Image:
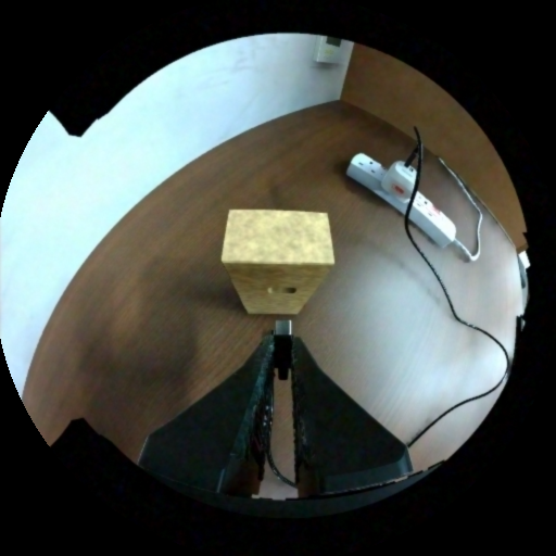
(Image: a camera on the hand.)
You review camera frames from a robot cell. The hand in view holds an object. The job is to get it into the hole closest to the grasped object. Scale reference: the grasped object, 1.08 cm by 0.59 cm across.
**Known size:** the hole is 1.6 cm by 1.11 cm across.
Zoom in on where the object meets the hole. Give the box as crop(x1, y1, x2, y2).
crop(220, 260, 360, 400)
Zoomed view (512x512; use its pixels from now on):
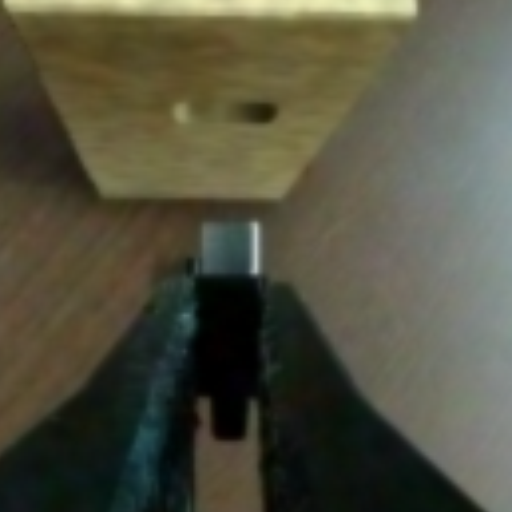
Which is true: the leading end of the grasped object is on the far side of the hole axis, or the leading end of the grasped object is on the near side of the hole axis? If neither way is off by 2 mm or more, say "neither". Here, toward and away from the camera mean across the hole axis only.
near side
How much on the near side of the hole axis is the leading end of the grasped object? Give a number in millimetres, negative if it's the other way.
3
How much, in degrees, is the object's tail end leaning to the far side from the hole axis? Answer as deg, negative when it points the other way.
6
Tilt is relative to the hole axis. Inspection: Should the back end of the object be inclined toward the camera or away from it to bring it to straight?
The back end should be inclined 6° toward the camera.
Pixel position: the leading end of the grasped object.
(230, 222)
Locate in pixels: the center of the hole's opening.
(225, 113)
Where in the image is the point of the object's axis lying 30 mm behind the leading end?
(229, 427)
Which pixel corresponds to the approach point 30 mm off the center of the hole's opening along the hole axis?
(226, 309)
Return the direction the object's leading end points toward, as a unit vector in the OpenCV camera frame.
[0.01, -0.96, 0.27]
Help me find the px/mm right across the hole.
6.5
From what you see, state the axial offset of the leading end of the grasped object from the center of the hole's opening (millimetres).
18 mm
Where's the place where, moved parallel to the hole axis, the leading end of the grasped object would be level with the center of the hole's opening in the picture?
(230, 106)
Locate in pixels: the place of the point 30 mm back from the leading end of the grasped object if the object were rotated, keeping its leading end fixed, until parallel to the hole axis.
(230, 431)
